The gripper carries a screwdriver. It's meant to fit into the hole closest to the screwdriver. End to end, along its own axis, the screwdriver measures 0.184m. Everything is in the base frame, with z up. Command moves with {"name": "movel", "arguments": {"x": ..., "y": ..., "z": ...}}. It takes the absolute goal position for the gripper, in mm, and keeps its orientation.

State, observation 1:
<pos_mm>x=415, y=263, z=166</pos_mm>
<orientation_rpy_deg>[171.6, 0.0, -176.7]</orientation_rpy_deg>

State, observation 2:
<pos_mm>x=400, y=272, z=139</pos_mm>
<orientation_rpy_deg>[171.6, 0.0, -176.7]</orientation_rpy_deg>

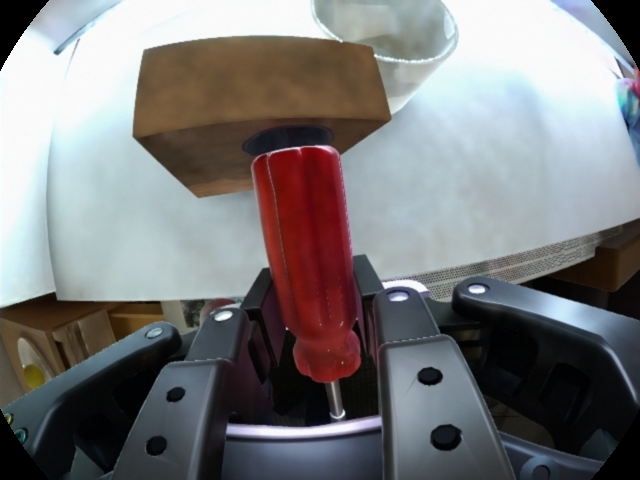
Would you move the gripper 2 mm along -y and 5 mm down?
{"name": "movel", "arguments": {"x": 400, "y": 270, "z": 134}}
